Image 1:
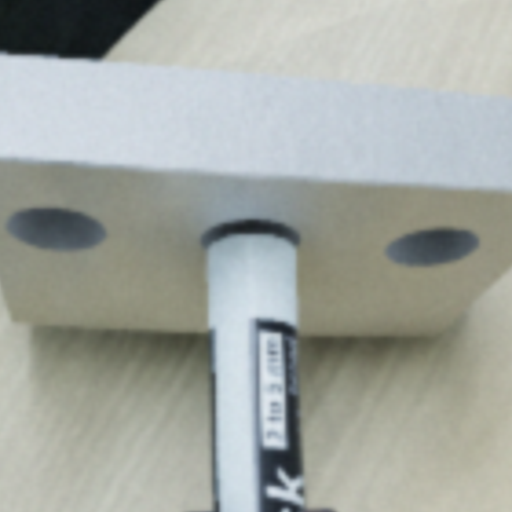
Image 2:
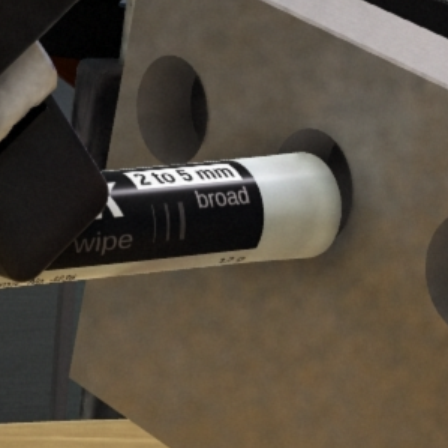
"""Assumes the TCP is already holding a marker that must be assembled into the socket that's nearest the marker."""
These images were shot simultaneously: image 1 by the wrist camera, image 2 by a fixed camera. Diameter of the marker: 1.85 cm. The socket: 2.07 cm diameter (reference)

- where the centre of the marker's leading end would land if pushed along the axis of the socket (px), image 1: [251, 247]
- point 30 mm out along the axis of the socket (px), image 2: [180, 200]
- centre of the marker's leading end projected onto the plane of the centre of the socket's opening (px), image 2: [310, 204]
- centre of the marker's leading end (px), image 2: [306, 204]
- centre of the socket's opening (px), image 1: [250, 241]
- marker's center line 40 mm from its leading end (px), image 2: [127, 221]
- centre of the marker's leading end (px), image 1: [251, 251]
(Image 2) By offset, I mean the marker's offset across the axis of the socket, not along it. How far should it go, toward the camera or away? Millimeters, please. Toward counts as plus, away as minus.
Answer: +0.6 mm
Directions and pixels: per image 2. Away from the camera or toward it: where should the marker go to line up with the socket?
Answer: Toward it
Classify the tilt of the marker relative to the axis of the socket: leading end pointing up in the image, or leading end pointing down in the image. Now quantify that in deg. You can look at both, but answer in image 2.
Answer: down, 1°
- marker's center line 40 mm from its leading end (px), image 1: [256, 441]
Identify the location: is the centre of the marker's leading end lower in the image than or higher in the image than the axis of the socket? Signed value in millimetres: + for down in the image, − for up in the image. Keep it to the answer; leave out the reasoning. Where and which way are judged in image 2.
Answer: +2.9
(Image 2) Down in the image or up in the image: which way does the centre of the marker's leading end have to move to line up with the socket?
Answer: up
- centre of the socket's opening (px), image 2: [311, 187]
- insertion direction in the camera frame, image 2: [0.74, -0.08, 0.67]
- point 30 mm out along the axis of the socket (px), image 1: [255, 383]
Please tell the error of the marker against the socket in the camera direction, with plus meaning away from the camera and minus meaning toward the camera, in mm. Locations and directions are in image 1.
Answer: +3.0 mm
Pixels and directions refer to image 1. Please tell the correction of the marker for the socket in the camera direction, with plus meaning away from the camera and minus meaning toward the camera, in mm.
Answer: -3.0 mm
